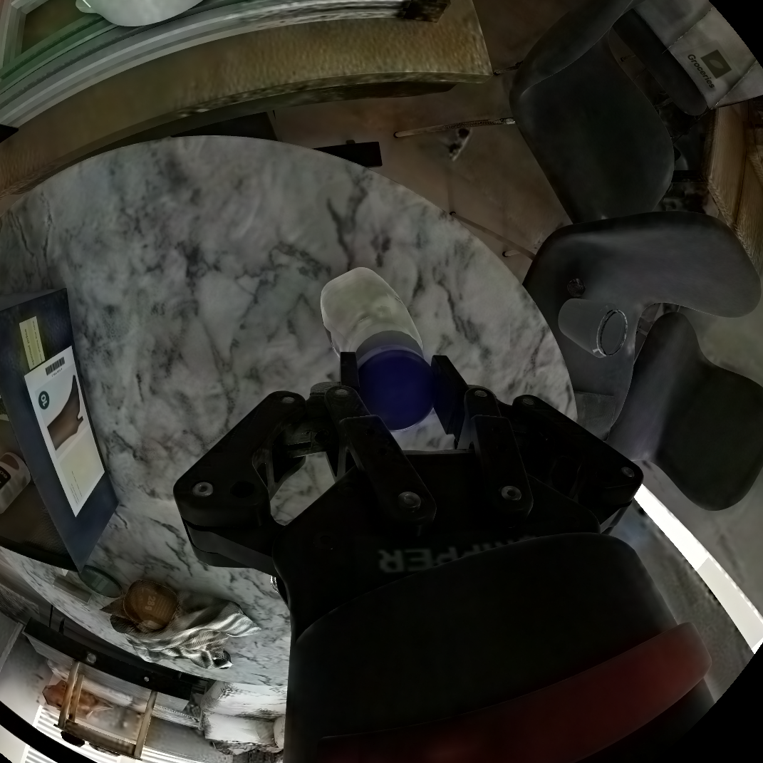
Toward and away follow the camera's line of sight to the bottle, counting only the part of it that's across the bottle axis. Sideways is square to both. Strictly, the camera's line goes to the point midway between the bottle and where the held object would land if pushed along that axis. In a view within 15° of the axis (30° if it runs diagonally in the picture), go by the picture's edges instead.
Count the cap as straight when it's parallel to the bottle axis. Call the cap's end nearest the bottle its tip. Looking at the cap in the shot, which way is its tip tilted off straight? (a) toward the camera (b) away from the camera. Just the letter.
b
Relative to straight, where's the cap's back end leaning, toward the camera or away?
It's leaning toward the camera.
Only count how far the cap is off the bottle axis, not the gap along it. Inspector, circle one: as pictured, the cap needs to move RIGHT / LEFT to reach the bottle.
Right
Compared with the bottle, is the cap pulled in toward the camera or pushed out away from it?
Pushed out
